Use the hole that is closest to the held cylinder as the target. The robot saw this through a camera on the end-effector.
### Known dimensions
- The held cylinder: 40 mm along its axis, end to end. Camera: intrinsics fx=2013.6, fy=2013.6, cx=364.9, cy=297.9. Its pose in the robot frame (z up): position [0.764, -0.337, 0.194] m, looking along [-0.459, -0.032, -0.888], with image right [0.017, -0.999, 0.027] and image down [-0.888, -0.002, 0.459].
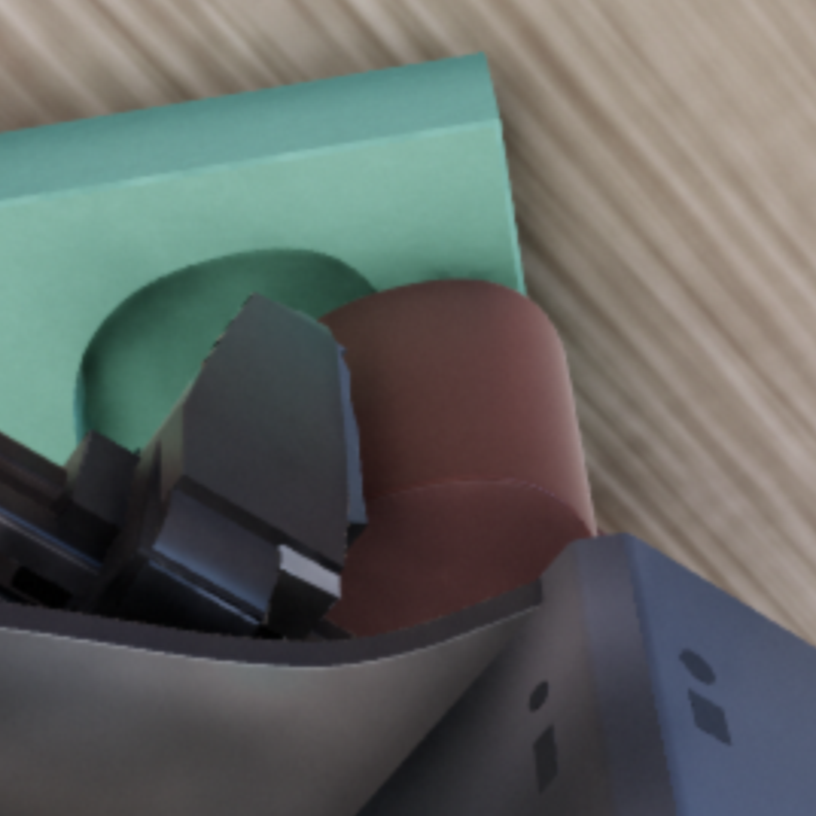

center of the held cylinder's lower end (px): [412, 434]
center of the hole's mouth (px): [240, 415]
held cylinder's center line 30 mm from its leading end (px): [426, 595]
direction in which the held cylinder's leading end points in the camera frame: [-0.02, -0.45, 0.89]
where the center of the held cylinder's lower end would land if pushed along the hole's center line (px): [411, 426]
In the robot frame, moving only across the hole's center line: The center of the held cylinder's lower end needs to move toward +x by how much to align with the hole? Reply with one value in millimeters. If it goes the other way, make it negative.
+1
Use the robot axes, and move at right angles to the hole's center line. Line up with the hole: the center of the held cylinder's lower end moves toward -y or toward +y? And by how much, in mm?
+y, 19 mm
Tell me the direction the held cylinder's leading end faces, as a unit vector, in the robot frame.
[-0.01, 0.00, -1.00]
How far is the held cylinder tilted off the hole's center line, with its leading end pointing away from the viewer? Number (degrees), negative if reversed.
+0.5
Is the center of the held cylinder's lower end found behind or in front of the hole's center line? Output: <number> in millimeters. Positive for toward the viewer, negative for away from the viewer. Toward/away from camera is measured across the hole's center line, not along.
-2
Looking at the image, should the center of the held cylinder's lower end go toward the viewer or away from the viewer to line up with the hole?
toward
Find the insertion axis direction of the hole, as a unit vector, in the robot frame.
[0.00, 0.00, -1.00]
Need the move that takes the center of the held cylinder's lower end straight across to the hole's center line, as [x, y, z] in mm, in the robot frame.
[1.4, 18.8, 0.0]
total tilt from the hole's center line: 0.5°
